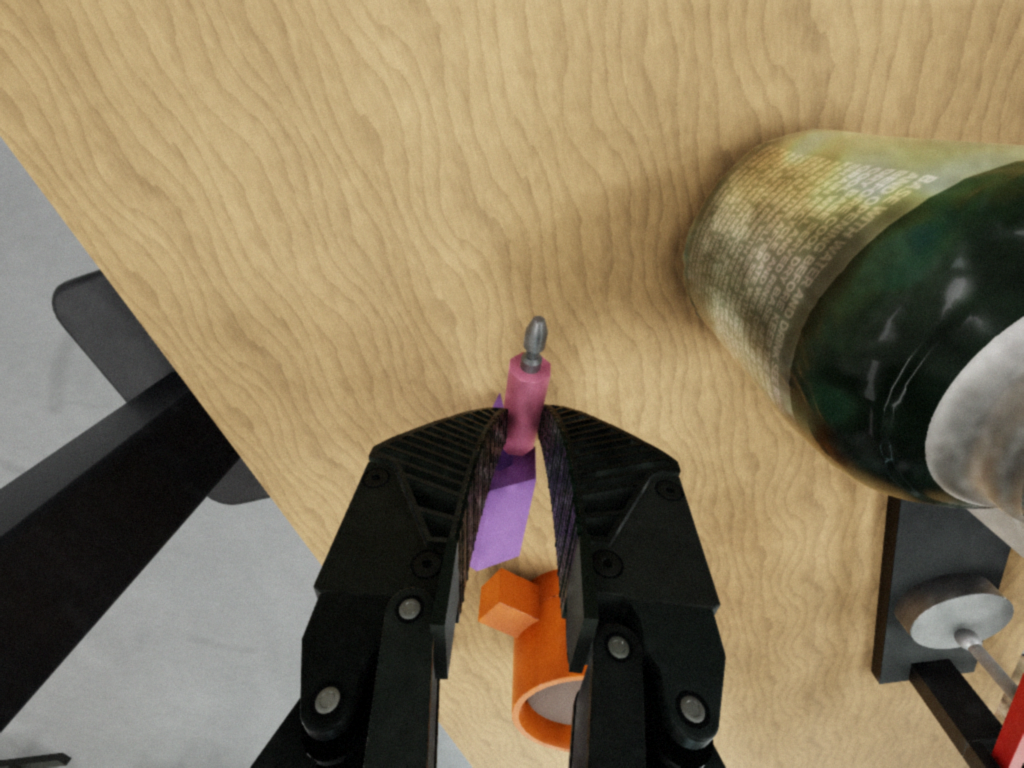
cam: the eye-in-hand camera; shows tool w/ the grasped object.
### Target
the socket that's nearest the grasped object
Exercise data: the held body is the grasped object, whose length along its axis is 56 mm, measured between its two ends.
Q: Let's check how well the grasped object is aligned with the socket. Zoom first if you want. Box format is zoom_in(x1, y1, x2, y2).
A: zoom_in(380, 310, 590, 520)
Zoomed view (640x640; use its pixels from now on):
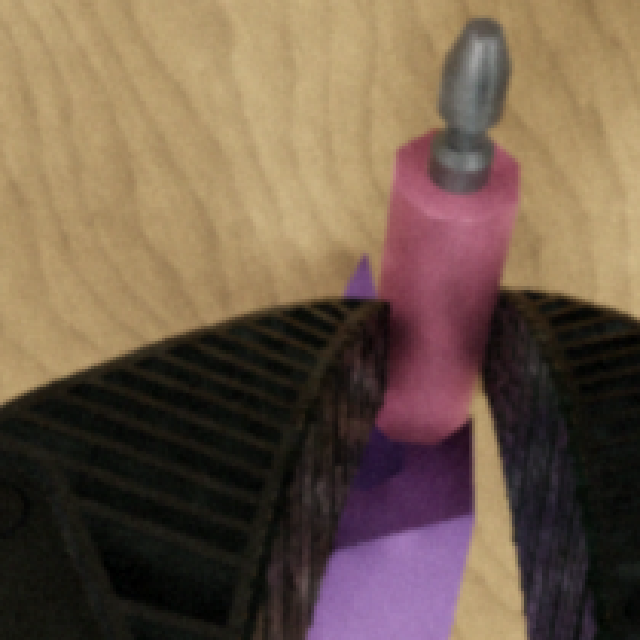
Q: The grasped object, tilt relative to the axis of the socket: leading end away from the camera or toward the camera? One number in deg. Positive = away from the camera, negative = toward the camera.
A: +19
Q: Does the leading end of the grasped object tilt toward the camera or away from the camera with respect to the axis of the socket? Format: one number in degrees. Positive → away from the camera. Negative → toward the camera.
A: +19
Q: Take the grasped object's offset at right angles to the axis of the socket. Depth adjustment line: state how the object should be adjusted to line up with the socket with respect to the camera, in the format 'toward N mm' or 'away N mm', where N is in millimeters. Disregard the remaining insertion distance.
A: toward 7.1 mm
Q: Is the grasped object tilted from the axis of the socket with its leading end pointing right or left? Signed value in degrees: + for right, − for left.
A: 0
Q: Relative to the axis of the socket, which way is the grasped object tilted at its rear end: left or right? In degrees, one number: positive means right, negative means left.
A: 0
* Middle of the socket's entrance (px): [344, 445]
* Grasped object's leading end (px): [415, 399]
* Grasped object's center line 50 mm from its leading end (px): [475, 79]
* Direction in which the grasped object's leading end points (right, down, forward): [-0.10, 0.66, 0.75]
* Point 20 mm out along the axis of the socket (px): [367, 296]
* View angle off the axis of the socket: 51 degrees
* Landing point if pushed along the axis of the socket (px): [412, 417]
